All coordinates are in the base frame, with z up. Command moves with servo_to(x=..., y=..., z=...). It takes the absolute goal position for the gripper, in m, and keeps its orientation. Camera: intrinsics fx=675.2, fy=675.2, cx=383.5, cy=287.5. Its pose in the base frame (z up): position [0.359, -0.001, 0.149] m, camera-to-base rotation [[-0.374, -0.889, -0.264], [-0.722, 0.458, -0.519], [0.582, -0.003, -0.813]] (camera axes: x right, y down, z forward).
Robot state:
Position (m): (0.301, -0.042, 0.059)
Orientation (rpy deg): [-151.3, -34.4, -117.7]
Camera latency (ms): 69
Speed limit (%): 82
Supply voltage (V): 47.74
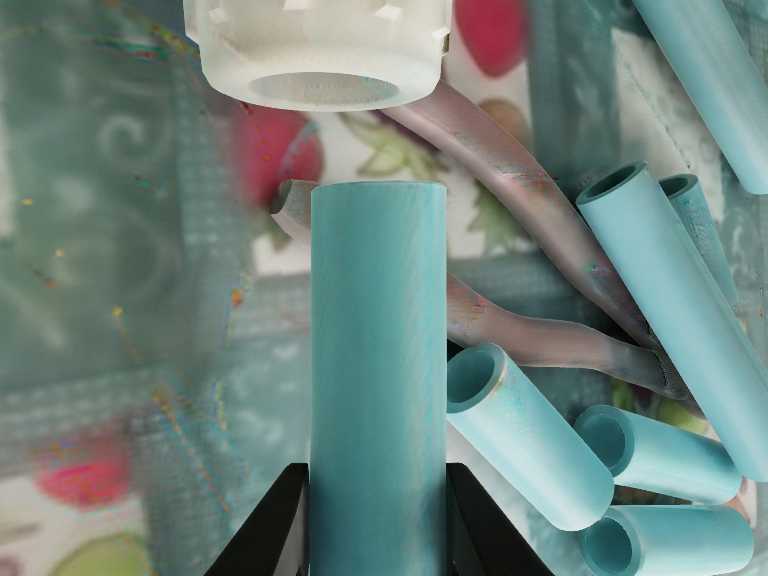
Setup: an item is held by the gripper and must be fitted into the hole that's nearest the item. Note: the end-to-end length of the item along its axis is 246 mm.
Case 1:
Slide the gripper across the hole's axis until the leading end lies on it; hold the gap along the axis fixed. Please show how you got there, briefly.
Now at (0.301, -0.042, 0.059)
Move by (0.004, 0.007, -0.003)
x: 0.301 + 0.004 = 0.305
y: -0.042 + 0.007 = -0.035
z: 0.059 - 0.003 = 0.056
So: servo_to(x=0.305, y=-0.035, z=0.056)
